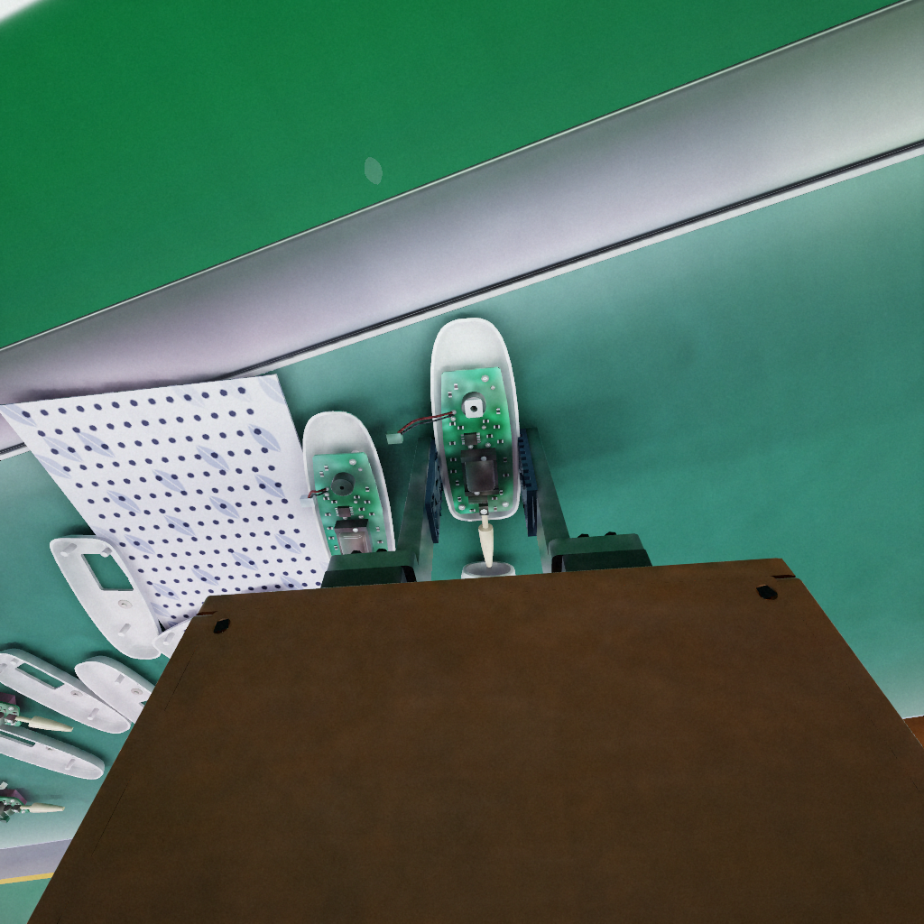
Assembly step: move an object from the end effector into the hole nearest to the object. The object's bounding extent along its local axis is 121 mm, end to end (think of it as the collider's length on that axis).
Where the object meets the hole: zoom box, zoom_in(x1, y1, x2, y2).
zoom_in(450, 520, 550, 620)
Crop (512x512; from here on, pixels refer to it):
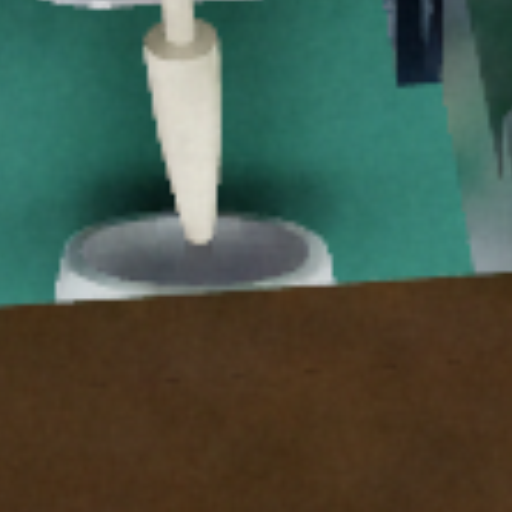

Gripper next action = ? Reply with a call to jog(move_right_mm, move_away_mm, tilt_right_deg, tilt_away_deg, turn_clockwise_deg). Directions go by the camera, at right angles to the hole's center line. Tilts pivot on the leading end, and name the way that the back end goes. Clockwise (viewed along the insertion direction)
jog(-0.3, -1.7, 5, 1, 0)

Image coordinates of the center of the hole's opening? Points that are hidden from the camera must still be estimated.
(195, 250)

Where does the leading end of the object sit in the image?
(199, 233)

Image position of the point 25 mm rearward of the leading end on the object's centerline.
(180, 35)

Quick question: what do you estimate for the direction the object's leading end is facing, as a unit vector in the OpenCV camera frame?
[0.10, 0.85, 0.52]

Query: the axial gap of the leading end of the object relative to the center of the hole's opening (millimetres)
1 mm

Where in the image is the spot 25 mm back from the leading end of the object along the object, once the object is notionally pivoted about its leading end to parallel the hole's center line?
(201, 33)

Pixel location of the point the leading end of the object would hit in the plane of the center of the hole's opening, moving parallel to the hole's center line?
(199, 238)

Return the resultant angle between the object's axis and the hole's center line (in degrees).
5 degrees
